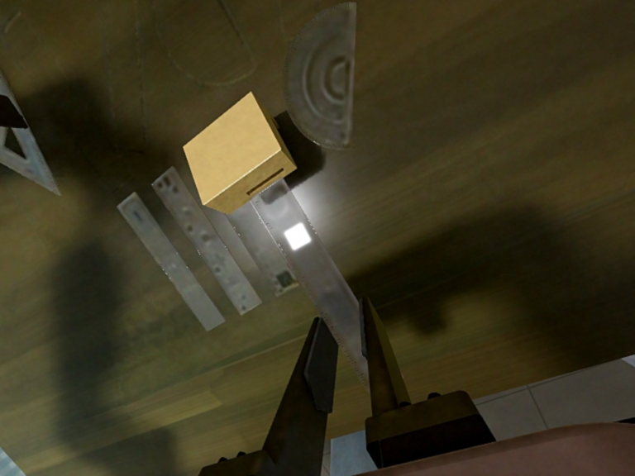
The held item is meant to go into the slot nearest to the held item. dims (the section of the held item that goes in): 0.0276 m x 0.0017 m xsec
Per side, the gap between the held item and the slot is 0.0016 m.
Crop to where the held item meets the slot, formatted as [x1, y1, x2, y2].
[170, 130, 380, 340]
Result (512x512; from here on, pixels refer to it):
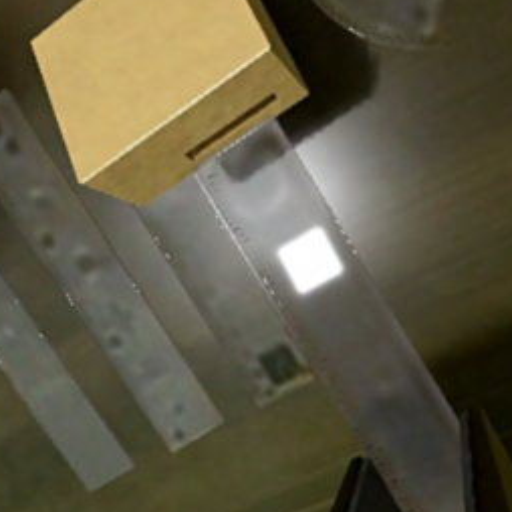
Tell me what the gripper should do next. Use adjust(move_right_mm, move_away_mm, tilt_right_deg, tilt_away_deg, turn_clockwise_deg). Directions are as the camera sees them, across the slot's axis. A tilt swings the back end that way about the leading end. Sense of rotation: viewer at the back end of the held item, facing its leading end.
adjust(1.6, -0.5, -6, -19, 0)
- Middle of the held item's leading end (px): [231, 141]
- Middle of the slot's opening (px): [232, 128]
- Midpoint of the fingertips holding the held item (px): [433, 471]
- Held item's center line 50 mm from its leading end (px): [326, 296]
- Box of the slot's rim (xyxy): [183, 92, 281, 161]
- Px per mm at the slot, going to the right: 3.7
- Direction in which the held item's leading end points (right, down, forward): [-0.52, -0.86, -0.04]
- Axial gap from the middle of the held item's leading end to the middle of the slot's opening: 3.4 mm
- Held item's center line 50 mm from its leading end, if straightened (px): [305, 300]
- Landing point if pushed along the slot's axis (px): [227, 131]
